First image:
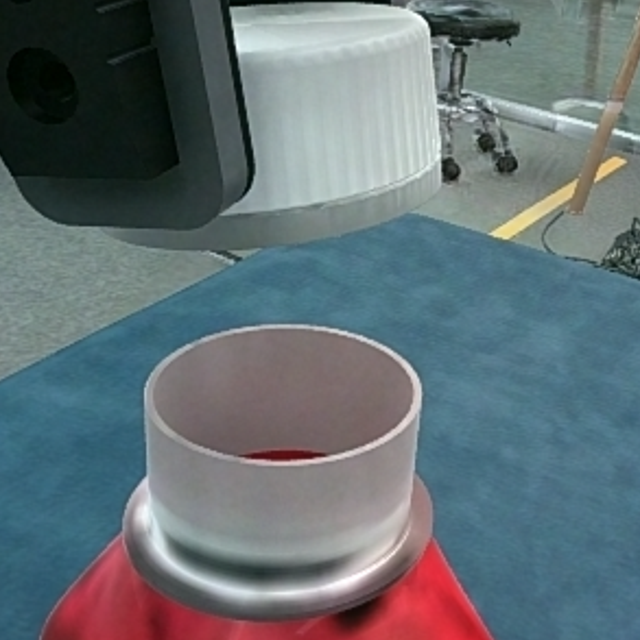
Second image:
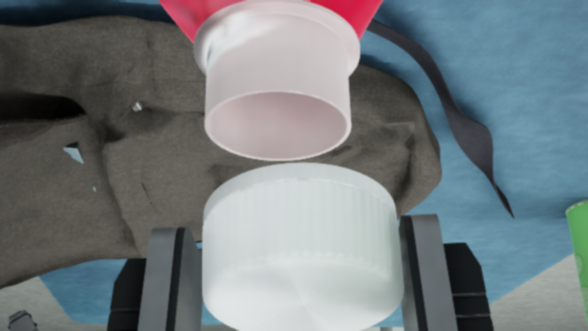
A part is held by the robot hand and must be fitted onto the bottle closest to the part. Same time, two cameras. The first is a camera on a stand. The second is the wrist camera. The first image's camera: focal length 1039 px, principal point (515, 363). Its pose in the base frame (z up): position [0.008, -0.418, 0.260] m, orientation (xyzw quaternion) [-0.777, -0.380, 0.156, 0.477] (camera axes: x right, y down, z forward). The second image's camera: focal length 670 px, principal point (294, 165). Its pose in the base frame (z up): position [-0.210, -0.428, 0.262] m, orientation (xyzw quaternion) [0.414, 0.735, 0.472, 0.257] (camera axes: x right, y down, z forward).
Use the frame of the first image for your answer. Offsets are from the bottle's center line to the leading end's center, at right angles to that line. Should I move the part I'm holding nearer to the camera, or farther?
I should move it nearer.
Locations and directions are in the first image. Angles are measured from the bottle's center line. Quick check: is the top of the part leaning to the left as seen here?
Yes.
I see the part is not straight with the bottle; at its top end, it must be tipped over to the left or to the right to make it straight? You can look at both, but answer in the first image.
It must be tipped to the right.
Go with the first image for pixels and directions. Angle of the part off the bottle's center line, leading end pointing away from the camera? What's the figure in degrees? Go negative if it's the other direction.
-5
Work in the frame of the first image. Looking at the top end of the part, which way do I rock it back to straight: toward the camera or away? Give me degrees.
Toward the camera, 5°
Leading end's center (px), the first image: (272, 193)
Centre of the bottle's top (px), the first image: (287, 386)
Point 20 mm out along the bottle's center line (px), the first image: (288, 243)
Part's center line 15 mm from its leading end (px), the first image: (253, 68)
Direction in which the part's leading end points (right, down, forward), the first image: [0.05, 0.89, 0.45]
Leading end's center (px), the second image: (300, 217)
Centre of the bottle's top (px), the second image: (278, 129)
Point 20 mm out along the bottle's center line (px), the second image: (278, 209)
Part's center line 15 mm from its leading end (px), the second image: (302, 282)
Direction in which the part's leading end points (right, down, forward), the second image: [-0.02, -0.82, 0.58]
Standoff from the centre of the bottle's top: 2.37 cm
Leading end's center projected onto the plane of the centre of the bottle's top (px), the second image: (298, 119)
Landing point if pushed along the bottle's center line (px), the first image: (272, 361)
